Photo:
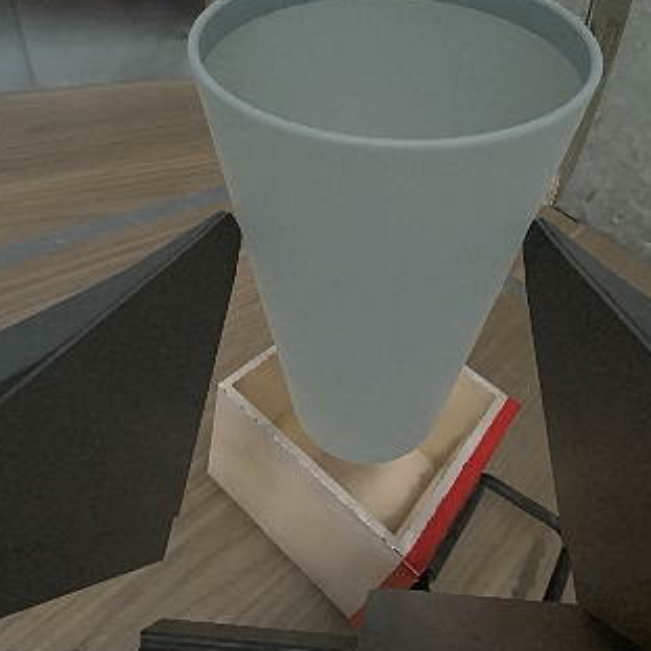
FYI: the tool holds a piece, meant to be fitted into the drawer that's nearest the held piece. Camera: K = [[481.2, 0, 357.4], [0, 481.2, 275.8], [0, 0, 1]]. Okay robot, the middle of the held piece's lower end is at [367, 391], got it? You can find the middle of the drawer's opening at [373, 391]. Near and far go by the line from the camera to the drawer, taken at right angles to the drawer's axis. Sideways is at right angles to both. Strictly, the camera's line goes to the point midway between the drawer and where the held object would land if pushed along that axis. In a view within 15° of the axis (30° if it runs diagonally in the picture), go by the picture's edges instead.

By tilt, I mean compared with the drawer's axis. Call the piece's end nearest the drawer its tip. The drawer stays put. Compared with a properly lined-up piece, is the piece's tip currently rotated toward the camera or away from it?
The tip is rotated 13° away from the camera.
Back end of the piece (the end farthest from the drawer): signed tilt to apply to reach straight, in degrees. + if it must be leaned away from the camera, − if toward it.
13°
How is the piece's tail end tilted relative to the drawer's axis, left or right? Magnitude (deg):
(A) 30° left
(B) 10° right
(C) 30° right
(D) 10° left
D
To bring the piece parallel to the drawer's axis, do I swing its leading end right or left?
left
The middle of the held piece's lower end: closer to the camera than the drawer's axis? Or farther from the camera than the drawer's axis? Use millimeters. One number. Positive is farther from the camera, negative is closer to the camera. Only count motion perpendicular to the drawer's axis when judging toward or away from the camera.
-11
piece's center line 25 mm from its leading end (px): [369, 364]
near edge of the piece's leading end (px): [337, 459]
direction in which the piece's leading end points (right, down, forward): [-0.02, 0.65, 0.76]
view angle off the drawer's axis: 39°
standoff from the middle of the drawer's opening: 12 mm
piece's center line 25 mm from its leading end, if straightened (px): [382, 359]
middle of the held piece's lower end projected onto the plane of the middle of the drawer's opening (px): [360, 404]
